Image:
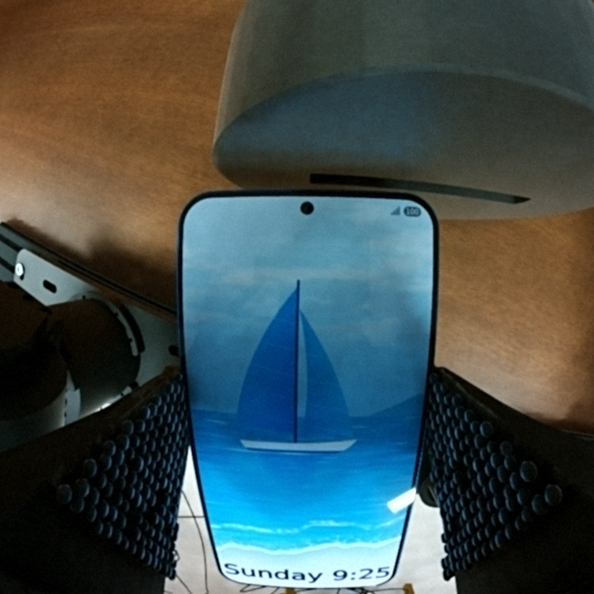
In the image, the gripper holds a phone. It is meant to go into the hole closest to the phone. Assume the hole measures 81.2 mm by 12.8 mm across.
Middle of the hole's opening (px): (428, 187)
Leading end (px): (311, 190)
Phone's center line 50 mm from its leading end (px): (306, 363)
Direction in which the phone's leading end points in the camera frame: [0.03, -1.00, -0.03]
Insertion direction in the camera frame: [0.05, -1.00, -0.04]
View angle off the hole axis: 76°
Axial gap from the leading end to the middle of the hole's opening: 6.8 mm
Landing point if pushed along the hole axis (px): (312, 168)
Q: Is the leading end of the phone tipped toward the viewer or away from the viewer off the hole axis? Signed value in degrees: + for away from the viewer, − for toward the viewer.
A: 1
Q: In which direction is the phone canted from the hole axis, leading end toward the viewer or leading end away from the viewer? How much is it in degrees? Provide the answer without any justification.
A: Away, 1°
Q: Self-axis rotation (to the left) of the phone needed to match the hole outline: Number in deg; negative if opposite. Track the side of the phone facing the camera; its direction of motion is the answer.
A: 0
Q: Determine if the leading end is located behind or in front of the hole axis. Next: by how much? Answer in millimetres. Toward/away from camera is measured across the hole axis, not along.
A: In front, 18.7 mm
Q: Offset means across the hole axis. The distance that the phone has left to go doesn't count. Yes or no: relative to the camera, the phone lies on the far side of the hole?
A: No
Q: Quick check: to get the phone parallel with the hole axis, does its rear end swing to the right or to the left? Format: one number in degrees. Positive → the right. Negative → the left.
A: -1
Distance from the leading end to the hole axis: 41.1 mm
